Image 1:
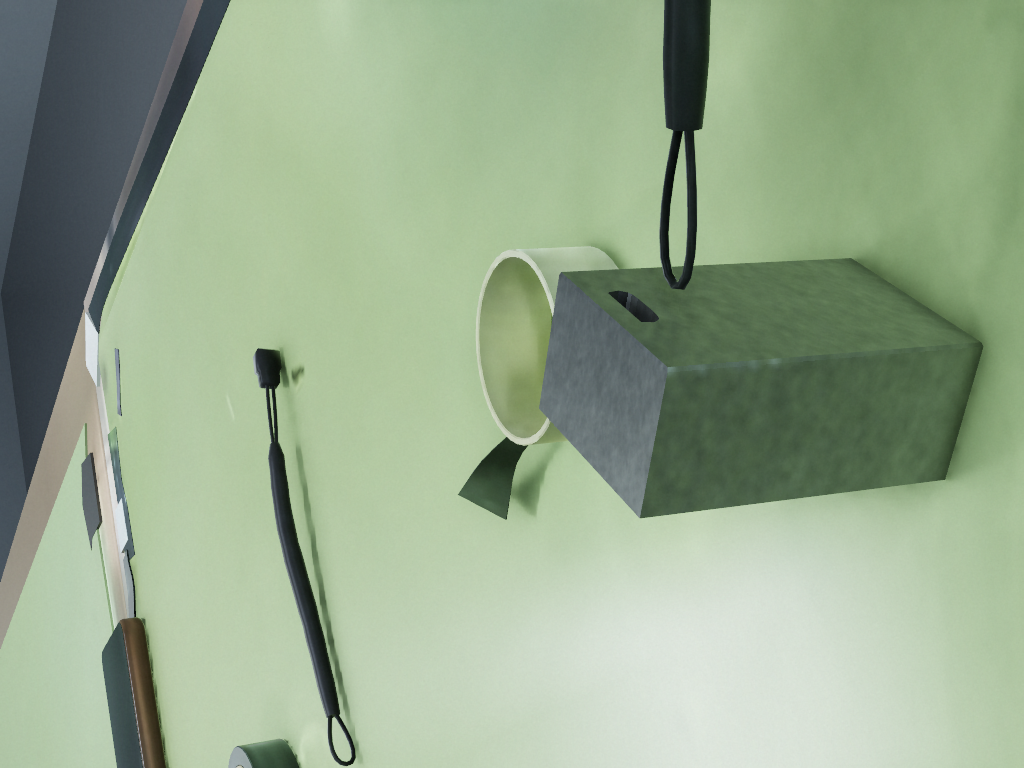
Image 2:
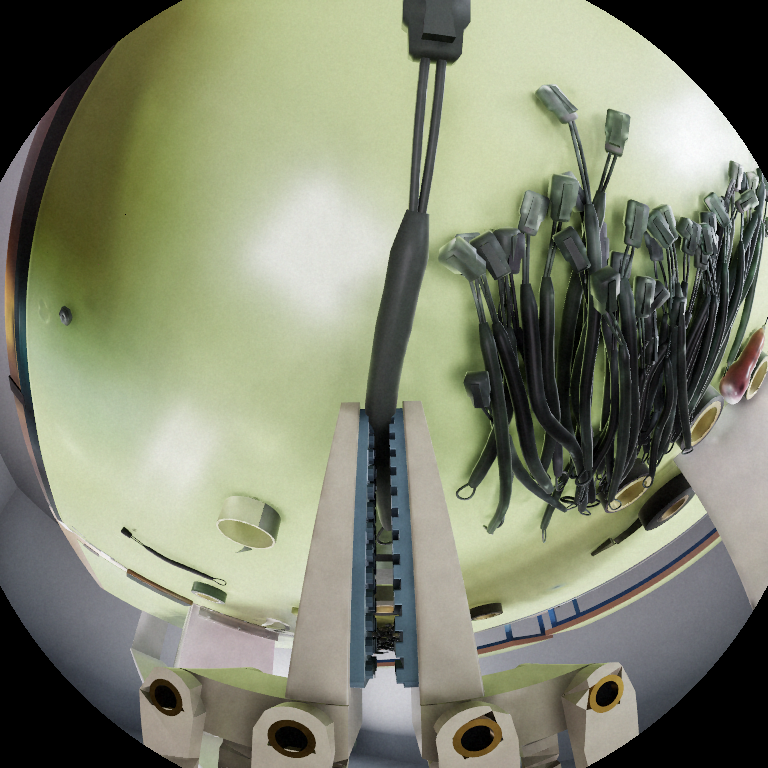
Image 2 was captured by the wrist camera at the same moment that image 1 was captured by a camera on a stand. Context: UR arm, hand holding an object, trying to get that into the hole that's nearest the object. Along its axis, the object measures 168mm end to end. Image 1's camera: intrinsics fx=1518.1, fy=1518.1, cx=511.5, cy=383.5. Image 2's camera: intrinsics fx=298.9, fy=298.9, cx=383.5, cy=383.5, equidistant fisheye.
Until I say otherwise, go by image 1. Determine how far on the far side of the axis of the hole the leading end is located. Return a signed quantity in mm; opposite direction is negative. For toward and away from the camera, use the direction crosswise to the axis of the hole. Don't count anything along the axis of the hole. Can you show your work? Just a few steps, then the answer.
Image 1: leading end at (675, 289), hole at (635, 306)
Image 2: leading end at (385, 543), hole at (384, 557)
Let g be the gap along the axis, d the offset away from image 1's camera, and s the offset to the right in image 1
s ≈ 5.3 mm
In image 1 it looks 3.4 mm out along the axis: 0.93 g + 0.37 d = 3.4
In image 2 it looks -0.1 mm across the axis (right is positive): -0.89 d + 0.46 s = -0.1
Solving: g = 2.5 mm, d = 2.9 mm
=> 2.9
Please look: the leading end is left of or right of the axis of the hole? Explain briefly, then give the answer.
Leading end at (675, 289), hole at (635, 306)
Gap along the axis ≈ 2.5 mm
Pushed straight in, it lands at (672, 305)
Its miss has a component of 36.2 px right
Scale that way ≈ 6.79 px/mm
Offset = 36.2 / 6.79 = 5.3 mm
=> right
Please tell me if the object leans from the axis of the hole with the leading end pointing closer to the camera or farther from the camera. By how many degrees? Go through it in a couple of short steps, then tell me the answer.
Leading end at (675, 289)
30 mm back along its center line: (690, 91)
If it were straight, that would be at (712, 91)
The difference has a component of 2.5 px closer to the camera
At about 1.75 px/mm, that's 2.5 / 1.75 = 1.4 mm
Its back end leans asin(1.4 / 30) = 3° that way, so its leading end points farther from the camera
=> 3° farther
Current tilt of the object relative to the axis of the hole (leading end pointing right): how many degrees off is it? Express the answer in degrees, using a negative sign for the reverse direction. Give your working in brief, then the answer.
Leading end at (675, 289)
30 mm back along its center line: (690, 91)
If it were straight, that would be at (712, 91)
The difference has a component of 21.6 px left
At about 7.23 px/mm, that's 21.6 / 7.23 = 3.0 mm
Its back end leans asin(3.0 / 30) = 6° that way, so its leading end points right
=> 6
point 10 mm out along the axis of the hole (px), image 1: (646, 242)
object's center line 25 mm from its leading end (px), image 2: (387, 523)
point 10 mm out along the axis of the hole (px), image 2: (385, 549)
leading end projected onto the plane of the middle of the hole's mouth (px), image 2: (385, 546)
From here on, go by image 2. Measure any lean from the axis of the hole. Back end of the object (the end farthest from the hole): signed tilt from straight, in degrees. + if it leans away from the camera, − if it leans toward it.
-6°
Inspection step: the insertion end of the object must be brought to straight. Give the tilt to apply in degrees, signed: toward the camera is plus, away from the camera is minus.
6°
